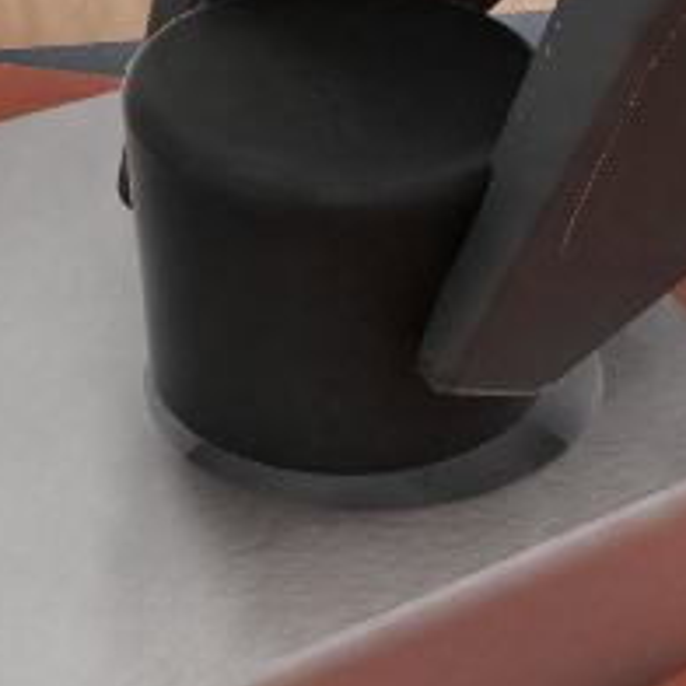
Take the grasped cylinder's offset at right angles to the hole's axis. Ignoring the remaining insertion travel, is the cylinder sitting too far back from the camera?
No.

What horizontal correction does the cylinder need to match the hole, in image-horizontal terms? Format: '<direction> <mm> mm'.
right 1.6 mm
